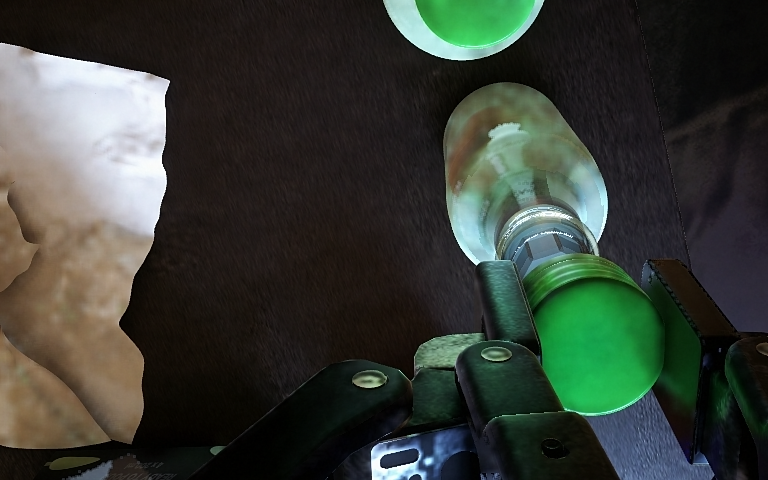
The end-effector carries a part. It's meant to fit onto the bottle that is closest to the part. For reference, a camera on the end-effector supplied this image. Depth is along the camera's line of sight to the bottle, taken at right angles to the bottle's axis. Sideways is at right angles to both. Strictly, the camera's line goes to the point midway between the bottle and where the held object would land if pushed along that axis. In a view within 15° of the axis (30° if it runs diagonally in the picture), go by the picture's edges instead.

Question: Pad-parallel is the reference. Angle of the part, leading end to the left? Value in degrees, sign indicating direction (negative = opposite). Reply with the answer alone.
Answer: 1
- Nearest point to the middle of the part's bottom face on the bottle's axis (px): (579, 350)
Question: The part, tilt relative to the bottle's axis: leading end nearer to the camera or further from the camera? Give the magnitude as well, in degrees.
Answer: Further, 5°
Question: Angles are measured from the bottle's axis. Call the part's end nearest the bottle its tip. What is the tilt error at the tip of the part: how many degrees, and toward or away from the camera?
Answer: 5° away from the camera
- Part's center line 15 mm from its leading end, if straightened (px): (588, 352)
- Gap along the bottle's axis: 33 mm
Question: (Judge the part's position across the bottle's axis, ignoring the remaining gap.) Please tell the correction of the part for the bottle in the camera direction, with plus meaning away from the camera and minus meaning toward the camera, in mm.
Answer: +7 mm
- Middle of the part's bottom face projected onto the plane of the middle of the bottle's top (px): (552, 260)
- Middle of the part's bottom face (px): (575, 318)
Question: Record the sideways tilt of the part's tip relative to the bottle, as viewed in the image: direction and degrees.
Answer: Left, 4°
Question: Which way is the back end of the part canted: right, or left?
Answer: It's canted right.
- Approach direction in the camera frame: [0.05, -0.32, 0.95]
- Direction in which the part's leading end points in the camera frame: [0.03, -0.21, 0.98]
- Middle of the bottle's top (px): (557, 288)
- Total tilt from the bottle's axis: 7°
